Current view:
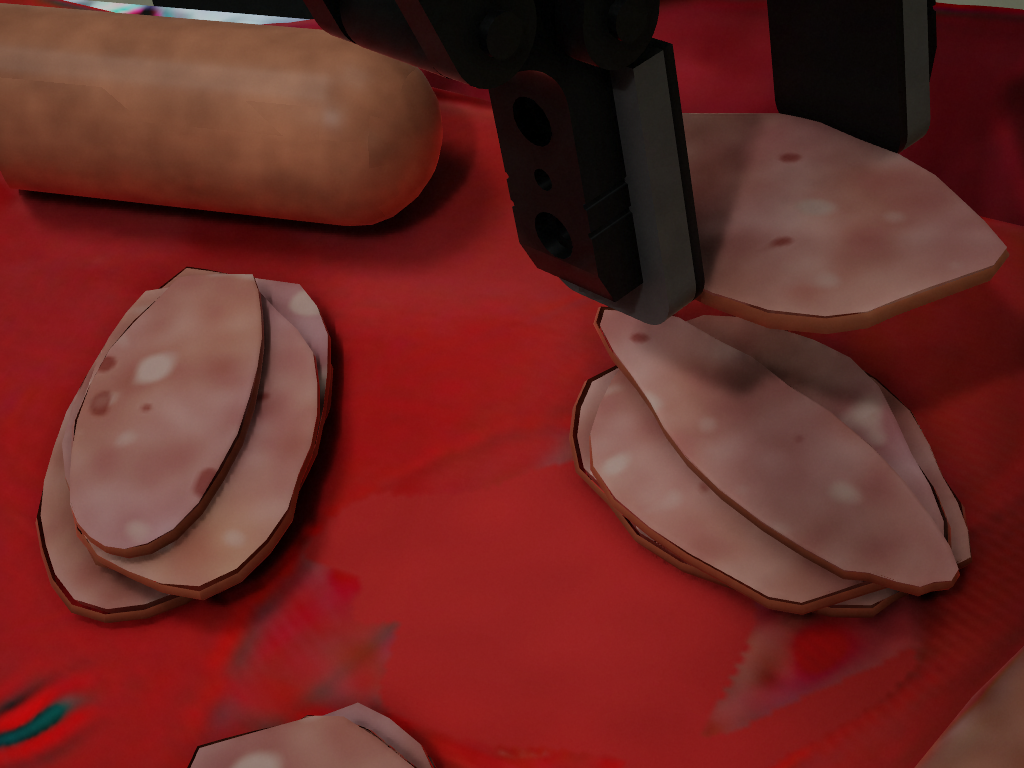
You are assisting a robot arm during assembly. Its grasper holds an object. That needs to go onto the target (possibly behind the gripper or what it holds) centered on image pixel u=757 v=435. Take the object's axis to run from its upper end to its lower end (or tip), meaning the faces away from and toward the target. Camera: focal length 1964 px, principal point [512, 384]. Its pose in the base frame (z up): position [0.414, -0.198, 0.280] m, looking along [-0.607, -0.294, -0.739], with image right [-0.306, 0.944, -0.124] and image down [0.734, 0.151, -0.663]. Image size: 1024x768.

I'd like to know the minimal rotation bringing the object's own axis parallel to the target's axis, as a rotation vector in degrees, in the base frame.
[-3, 9, 0]
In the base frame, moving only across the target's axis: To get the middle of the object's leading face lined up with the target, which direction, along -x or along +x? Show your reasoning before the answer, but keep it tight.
Move right ≈ -2.3 mm, along [-0.26, 0.97, 0.00]
Move to the far side ≈ -3.4 mm, along [-0.97, -0.26, 0.00]
x: -2.3 × -0.26 + -3.4 × -0.97 = 3.9 mm
Answer: +x
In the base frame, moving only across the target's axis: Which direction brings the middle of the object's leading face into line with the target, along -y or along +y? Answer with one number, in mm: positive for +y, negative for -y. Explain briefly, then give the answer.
Move right ≈ -2.3 mm, along [-0.26, 0.97, 0.00]
Move to the far side ≈ -3.4 mm, along [-0.97, -0.26, 0.00]
y: -2.3 × 0.97 + -3.4 × -0.26 = -1.3 mm
Answer: -1.3
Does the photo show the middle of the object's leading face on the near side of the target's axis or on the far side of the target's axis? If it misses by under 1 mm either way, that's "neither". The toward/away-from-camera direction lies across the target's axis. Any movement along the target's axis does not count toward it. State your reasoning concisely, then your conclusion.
Lower end at [764, 221], target at [757, 435]
Gap along the axis ≈ 40.1 mm
Pushed straight on, it lands at [771, 417]
Its miss has a component of 17.8 px to the far side
Scale that way ≈ 5.16 px/mm
Offset = 17.8 / 5.16 = 3.4 mm
Answer: far side
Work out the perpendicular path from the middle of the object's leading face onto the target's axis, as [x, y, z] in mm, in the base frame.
[3.9, -1.3, 0.0]
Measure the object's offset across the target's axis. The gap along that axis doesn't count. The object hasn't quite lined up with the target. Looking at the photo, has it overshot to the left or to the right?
It has overshot to the right.
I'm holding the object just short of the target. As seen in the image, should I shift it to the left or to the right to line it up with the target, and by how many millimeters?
To the left, 2.3 mm
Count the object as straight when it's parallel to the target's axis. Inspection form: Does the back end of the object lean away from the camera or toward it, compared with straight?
The back end leans 10° away from the camera.
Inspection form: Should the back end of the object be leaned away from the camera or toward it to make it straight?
The back end should be leaned 10° toward the camera.
